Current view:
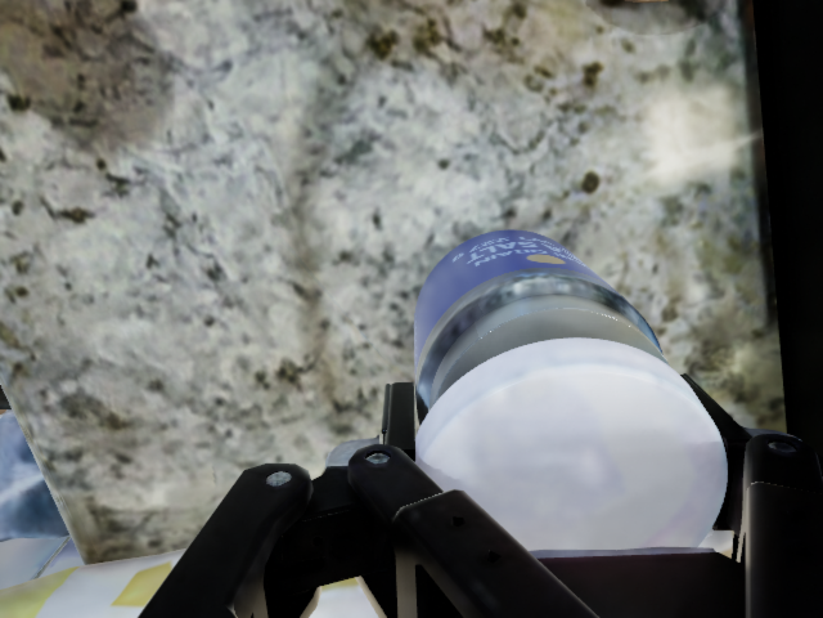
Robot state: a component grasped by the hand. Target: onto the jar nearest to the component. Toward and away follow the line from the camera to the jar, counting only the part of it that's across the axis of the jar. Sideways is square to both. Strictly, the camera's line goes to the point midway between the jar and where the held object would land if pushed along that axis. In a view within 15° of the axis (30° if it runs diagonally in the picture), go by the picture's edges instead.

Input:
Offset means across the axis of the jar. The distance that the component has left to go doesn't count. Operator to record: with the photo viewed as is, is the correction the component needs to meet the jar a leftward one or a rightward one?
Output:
Rightward

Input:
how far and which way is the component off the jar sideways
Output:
3.6 mm left

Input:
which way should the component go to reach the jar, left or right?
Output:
right

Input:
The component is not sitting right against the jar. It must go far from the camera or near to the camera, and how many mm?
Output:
Near to the camera, by 4.6 mm.

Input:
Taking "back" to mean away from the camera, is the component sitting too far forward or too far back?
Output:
too far back

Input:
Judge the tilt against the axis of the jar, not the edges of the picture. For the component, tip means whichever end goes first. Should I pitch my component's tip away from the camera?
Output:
Yes.

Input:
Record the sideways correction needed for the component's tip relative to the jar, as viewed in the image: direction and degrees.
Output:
Left, 4°

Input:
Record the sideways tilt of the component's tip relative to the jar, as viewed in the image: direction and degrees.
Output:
Right, 4°

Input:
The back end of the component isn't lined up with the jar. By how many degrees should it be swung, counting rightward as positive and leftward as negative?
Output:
+4°
